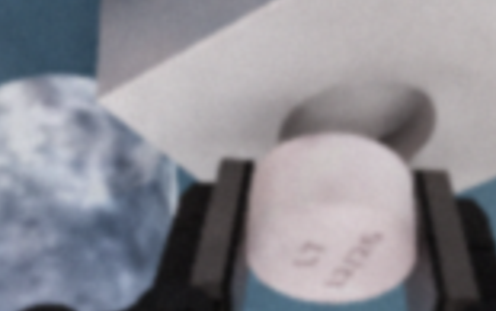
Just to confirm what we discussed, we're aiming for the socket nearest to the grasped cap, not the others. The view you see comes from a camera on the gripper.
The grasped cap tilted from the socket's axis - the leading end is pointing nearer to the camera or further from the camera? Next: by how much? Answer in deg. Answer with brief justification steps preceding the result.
If it were straight, the grasped cap would be seen about 56° from end-on
It's seen about 50° from end-on
Its tail end leans 56 - 50 = 6° nearer to the camera, so its leading end points further from the camera
Answer: Further, 6°

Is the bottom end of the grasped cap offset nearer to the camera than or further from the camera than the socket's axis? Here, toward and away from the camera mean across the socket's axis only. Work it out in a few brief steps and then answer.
Leading end at [331, 188], socket at [356, 134]
Gap along the axis ≈ 15.7 mm
Pushed straight in, it lands at [319, 129]
Its miss has a component of 13.8 px nearer to the camera
Scale that way ≈ 2.88 px/mm
Offset = 13.8 / 2.88 = 4.8 mm
Answer: Nearer

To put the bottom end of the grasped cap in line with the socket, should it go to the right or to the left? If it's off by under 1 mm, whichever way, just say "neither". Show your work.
Leading end at [331, 188], socket at [356, 134]
Gap along the axis ≈ 15.7 mm
Pushed straight in, it lands at [319, 129]
Its miss has a component of 35.5 px to the left
Scale that way ≈ 4.62 px/mm
Offset = 35.5 / 4.62 = 7.7 mm
Answer: Right

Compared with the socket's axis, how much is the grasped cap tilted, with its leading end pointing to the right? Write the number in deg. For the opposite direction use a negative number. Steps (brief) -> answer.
Leading end at [331, 188]
10 mm back along its center line: [330, 228]
If it were straight, that would be at [339, 230]
The difference has a component of 8.2 px to the left
At about 5.2 px/mm, that's 8.2 / 5.2 = 1.6 mm
Its tail end leans asin(1.6 / 10) = 9° that way, so its leading end points to the right
Answer: 9

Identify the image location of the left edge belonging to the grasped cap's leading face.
[254, 195]

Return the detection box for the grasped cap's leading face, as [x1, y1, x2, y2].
[252, 132, 412, 235]

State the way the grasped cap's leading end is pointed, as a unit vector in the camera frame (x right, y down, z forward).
[0.07, -0.75, 0.66]

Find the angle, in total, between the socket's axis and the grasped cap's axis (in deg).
11°
